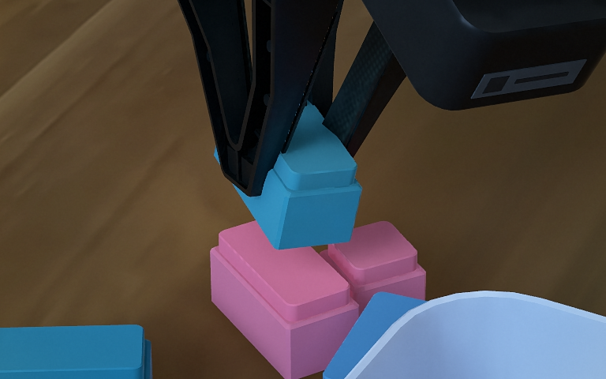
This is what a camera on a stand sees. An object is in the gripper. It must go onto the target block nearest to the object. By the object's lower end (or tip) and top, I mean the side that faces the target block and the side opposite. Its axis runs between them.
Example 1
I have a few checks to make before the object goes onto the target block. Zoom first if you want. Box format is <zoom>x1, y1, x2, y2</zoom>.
<zoom>140, 30, 460, 350</zoom>
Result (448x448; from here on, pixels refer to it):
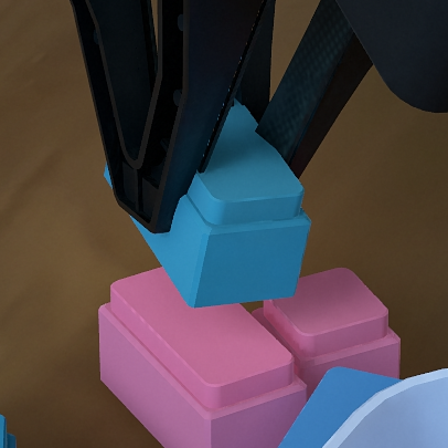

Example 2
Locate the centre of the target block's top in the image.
[200, 320]

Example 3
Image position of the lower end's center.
[197, 234]

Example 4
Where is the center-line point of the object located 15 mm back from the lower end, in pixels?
[212, 162]

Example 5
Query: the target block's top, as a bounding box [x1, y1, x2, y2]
[104, 255, 300, 389]

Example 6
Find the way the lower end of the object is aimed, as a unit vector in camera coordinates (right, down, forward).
[-0.17, 0.81, 0.55]

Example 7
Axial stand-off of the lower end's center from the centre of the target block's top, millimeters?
13.3 mm

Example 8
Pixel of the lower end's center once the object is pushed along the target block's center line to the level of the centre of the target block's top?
[198, 299]

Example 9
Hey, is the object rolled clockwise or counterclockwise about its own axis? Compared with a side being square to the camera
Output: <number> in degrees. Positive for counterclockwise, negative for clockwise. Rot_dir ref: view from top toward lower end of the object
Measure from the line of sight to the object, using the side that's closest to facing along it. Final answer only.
29

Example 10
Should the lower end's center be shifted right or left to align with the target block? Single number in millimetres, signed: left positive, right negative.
-0.4

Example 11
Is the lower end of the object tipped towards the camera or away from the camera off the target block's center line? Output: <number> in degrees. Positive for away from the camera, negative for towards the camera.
2

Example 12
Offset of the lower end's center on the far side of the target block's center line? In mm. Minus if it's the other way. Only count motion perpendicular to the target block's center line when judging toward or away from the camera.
6.6

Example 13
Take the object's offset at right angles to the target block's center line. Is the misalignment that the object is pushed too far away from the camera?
Yes

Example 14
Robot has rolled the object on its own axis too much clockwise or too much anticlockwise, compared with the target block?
clockwise

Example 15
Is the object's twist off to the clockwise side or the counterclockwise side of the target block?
clockwise
